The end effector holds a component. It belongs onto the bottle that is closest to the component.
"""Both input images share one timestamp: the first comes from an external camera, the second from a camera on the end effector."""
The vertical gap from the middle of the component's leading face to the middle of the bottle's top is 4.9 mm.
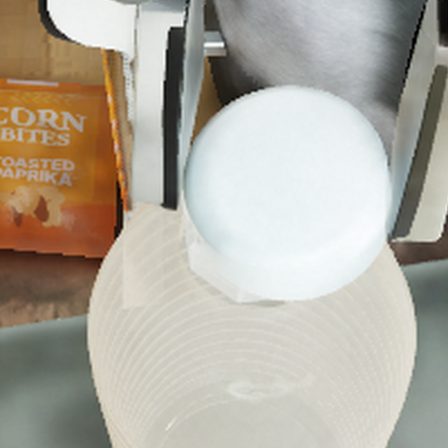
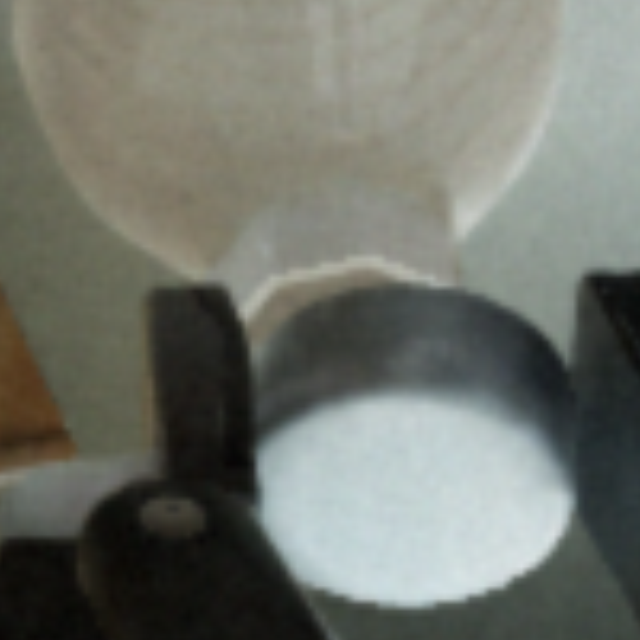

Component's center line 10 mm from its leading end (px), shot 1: (284, 179)
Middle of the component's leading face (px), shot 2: (409, 400)
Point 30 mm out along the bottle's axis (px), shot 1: (266, 116)
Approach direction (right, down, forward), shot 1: [0.01, 0.52, 0.86]
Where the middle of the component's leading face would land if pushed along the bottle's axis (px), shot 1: (291, 222)
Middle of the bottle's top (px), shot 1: (257, 209)
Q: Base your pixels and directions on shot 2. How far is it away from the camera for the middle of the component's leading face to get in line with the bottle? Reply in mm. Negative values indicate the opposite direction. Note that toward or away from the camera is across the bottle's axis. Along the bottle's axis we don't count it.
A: -2.6
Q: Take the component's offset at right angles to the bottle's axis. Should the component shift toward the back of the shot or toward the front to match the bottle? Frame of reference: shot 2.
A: Toward the front
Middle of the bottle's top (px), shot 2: (344, 352)
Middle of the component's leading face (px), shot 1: (293, 209)
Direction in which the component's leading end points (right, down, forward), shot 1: [0.20, 0.53, 0.82]
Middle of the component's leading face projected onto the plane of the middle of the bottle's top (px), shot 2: (401, 361)
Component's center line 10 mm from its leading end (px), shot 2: (402, 482)
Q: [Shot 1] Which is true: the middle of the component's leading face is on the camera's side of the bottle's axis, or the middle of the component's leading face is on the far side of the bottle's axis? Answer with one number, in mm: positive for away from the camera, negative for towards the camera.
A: -1.5
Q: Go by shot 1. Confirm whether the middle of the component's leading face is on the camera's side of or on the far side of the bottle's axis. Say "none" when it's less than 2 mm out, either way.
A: none
